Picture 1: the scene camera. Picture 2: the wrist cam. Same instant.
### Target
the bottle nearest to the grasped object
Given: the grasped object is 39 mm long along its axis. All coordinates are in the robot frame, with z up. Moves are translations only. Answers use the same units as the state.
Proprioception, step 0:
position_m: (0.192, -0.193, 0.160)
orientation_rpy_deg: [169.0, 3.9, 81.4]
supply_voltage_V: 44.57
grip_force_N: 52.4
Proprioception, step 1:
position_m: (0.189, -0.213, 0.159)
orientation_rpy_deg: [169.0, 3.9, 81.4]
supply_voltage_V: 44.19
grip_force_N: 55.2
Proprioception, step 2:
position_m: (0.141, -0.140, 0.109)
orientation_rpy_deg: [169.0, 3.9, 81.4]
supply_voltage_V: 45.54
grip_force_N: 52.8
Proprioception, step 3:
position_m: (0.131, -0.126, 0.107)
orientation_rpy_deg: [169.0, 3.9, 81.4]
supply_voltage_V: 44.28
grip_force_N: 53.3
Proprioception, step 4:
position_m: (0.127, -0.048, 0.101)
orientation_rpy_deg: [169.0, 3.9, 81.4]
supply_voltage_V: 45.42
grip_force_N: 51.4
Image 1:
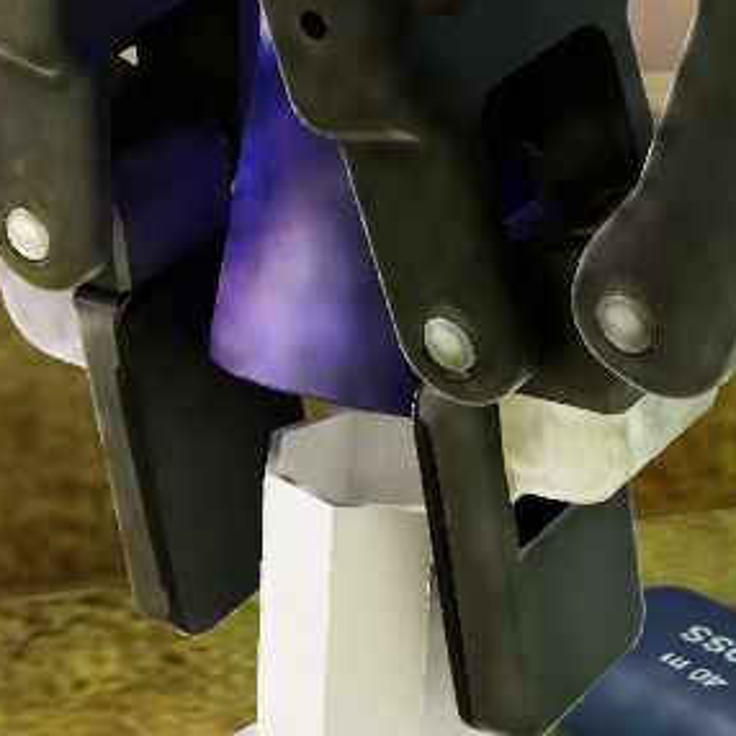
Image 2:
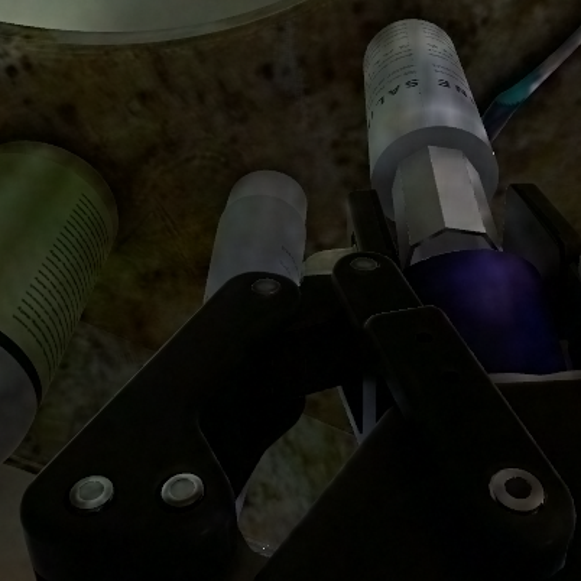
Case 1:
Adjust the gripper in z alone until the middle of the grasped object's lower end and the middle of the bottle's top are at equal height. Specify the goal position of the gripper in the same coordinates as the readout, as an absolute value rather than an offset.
(0.127, -0.048, 0.094)

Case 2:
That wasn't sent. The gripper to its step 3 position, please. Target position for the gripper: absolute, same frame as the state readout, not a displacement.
(0.131, -0.126, 0.107)
